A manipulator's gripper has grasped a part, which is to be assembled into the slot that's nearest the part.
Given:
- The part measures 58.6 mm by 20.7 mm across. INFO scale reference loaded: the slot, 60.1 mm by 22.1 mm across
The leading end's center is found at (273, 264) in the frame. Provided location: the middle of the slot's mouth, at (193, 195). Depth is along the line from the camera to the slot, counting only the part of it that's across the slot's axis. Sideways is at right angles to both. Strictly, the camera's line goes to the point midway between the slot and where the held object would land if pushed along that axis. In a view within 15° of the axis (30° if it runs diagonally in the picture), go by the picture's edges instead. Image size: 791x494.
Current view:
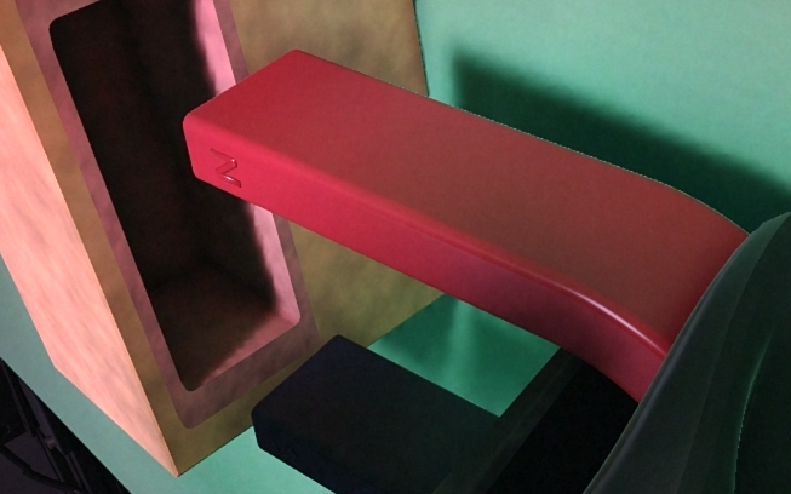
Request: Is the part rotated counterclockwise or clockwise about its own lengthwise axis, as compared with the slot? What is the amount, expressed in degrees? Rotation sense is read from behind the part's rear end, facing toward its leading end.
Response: 1° clockwise

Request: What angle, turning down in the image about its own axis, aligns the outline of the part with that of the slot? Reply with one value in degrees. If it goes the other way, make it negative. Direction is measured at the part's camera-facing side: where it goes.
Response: 1

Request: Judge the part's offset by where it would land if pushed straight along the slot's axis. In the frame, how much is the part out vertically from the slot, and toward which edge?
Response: 2.4 mm, toward the bottom edge

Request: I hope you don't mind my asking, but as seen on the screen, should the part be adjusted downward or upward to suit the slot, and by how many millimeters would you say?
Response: Upward, 2.4 mm

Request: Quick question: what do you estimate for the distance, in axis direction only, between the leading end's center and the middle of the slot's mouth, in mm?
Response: 11.4

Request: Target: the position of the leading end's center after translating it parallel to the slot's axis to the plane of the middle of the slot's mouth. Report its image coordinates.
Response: (228, 236)

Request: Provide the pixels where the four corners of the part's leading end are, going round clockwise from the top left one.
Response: (178, 116), (297, 44), (341, 368), (253, 448)

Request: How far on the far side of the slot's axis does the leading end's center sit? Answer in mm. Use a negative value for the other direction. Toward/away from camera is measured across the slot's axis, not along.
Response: 9.0

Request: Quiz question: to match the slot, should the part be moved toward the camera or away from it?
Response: Toward it

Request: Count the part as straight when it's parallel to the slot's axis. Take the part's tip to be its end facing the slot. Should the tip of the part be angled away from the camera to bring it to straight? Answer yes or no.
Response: yes

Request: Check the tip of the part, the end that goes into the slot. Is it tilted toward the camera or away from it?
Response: Toward the camera

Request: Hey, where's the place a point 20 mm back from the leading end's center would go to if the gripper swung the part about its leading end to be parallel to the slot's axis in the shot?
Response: (364, 320)
